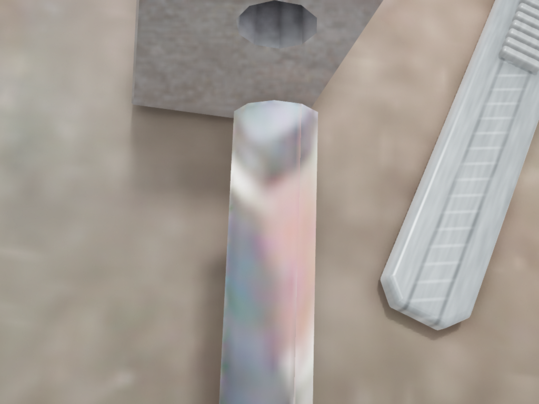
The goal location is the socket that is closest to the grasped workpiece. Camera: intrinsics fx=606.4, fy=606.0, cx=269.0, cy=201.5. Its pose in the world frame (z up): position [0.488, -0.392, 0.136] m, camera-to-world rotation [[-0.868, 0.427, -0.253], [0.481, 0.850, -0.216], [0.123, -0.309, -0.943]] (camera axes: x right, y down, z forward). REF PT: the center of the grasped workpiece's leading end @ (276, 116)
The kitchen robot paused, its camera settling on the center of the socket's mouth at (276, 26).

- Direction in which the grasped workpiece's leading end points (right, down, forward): [0.04, -0.97, 0.23]
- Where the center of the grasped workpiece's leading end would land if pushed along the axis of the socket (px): (279, 14)
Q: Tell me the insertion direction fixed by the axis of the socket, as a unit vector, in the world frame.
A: [-0.51, -0.86, 0.00]
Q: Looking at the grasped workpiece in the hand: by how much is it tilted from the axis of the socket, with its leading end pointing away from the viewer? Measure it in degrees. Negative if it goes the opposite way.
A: -5
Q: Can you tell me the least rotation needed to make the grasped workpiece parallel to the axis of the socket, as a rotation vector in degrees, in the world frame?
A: [4, -3, -1]
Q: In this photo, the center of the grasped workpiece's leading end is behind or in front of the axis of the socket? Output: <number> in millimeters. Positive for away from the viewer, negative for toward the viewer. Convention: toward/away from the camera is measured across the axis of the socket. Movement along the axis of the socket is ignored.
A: -3.3
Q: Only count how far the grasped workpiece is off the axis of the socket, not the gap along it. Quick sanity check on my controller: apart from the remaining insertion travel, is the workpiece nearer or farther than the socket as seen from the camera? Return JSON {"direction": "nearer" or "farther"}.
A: {"direction": "nearer"}
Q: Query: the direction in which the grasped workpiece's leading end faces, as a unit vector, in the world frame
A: [-0.50, -0.86, 0.09]
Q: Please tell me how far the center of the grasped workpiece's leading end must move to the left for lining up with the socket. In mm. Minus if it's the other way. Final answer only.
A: +0.5
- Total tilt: 5 degrees
